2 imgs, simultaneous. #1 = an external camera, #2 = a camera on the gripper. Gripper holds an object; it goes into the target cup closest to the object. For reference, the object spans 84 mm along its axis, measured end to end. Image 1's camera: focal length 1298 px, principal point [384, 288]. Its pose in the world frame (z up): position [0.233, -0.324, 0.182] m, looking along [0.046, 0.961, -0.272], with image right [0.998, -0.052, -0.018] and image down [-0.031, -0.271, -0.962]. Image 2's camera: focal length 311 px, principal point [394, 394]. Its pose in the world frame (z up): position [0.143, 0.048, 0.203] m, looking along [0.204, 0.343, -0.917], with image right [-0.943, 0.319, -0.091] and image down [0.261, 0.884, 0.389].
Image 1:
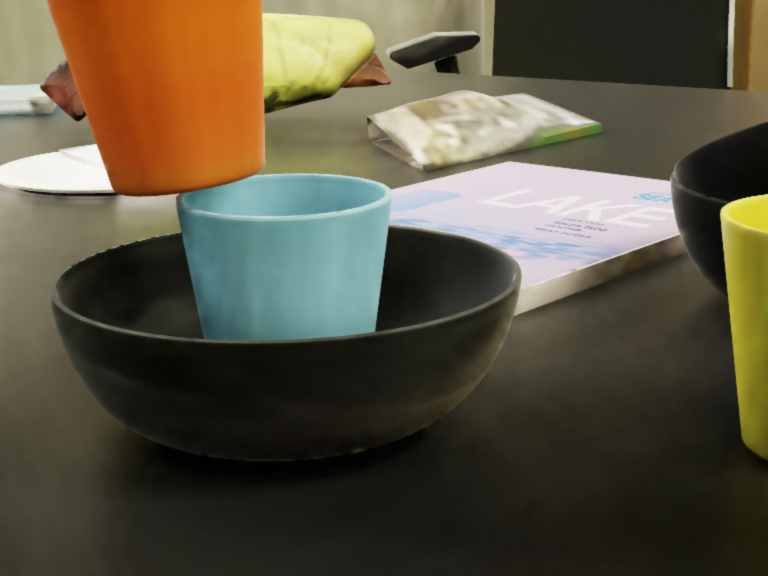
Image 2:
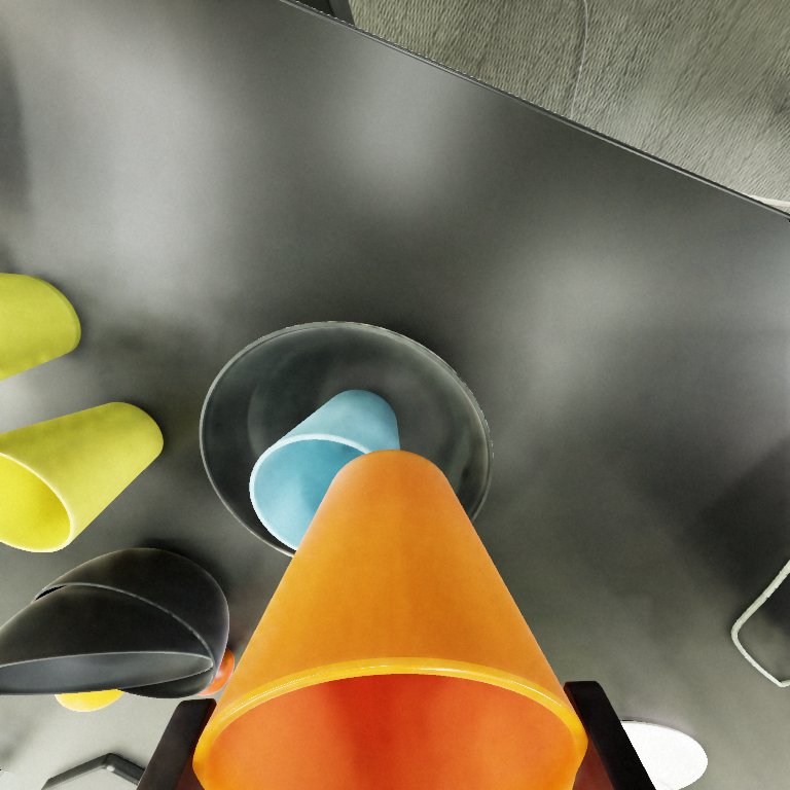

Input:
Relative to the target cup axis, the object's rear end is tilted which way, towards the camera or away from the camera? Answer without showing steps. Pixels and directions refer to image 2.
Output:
Towards

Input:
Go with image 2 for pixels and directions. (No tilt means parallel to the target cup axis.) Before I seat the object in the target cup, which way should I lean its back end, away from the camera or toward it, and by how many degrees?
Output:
Away from the camera, by 3 degrees.

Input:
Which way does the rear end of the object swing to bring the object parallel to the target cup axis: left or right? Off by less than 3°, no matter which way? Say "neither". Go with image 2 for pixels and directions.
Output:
Left

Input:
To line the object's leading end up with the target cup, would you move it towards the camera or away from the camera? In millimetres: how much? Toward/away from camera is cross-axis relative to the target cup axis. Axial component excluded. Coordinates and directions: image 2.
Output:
18.6 mm away

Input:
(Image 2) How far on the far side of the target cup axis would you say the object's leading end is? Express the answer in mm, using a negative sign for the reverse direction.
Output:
-18.6

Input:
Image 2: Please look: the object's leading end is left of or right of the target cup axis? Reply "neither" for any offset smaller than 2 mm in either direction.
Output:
Right

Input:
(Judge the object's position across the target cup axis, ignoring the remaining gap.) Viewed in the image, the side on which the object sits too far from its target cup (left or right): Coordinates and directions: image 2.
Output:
Right
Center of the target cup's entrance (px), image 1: [284, 193]
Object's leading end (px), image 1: [189, 179]
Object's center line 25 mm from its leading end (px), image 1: [177, 110]
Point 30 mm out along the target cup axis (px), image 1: [281, 110]
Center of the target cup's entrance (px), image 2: [326, 504]
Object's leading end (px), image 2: [390, 500]
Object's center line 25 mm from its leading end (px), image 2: [390, 545]
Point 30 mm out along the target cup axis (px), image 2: [305, 558]
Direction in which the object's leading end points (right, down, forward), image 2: [-0.02, -0.37, 0.93]
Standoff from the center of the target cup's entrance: 5.9 mm
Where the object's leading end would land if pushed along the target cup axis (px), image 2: [391, 491]
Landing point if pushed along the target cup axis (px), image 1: [190, 196]
